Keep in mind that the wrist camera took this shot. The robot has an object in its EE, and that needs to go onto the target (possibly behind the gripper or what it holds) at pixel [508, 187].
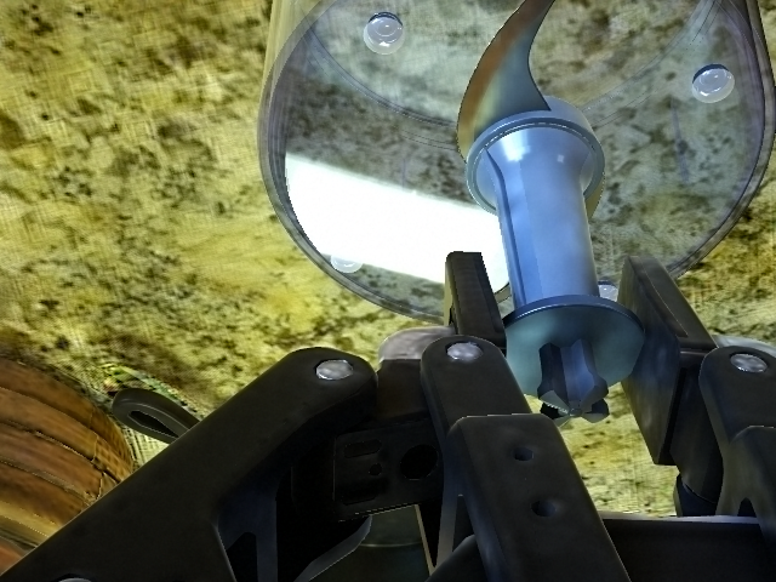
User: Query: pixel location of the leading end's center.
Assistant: (529, 143)

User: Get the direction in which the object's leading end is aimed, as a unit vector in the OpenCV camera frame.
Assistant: [0.00, -0.75, 0.66]

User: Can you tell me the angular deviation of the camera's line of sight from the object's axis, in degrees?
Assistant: 40 degrees

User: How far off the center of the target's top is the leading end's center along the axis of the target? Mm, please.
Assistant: 3 mm

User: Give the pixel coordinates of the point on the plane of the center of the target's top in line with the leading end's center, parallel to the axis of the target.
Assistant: (529, 134)

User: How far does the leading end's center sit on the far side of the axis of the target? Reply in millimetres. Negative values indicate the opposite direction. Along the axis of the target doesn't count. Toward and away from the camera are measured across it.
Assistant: -15

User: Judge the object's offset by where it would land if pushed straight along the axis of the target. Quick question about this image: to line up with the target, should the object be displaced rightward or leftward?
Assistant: It should be displaced leftward.

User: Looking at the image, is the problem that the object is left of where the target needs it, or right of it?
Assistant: It's right of it.

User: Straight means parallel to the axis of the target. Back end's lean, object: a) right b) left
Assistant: a

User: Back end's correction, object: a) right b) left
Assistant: b

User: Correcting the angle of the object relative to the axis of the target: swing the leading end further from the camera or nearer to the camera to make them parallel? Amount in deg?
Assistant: 0 degrees
